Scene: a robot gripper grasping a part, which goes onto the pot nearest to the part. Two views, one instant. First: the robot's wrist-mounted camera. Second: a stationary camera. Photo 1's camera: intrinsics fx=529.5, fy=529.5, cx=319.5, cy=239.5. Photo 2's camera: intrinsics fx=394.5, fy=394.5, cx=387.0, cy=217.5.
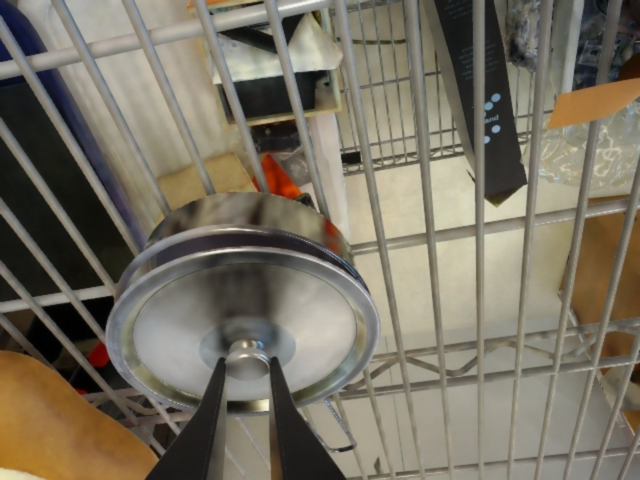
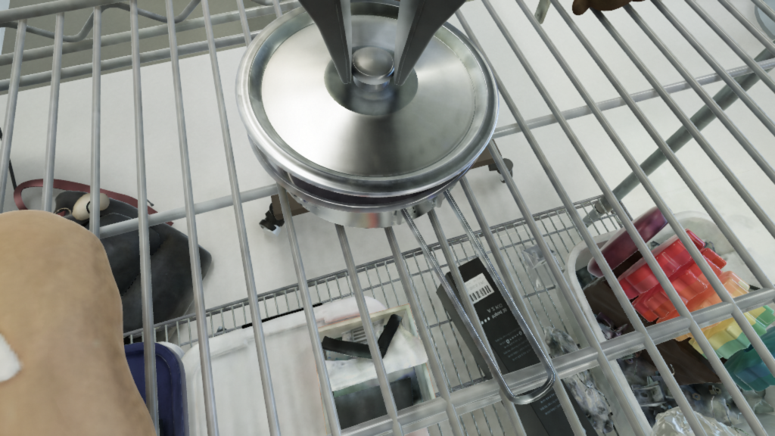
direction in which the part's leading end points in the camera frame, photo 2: [-0.10, 0.44, 0.89]
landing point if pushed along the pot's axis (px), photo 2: [371, 101]
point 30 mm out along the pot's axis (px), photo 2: [365, 38]
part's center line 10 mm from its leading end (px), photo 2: [372, 68]
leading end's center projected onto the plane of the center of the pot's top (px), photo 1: [249, 324]
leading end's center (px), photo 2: [370, 88]
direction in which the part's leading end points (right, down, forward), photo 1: [-0.11, -0.67, 0.74]
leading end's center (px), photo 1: [247, 339]
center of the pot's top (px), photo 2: [368, 101]
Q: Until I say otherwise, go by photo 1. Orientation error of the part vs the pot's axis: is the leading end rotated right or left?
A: left
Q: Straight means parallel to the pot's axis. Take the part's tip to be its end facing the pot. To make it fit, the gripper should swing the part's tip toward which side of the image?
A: Right
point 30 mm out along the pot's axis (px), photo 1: [239, 394]
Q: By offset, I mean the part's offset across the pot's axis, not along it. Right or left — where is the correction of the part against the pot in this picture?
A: Left
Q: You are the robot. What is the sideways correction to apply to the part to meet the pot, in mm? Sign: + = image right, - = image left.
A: -1.1 mm
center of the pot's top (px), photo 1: [246, 325]
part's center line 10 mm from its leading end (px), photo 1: [248, 361]
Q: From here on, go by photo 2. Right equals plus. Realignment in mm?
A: -1.1 mm
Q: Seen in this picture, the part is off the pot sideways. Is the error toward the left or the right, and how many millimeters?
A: Toward the right, 1.1 mm
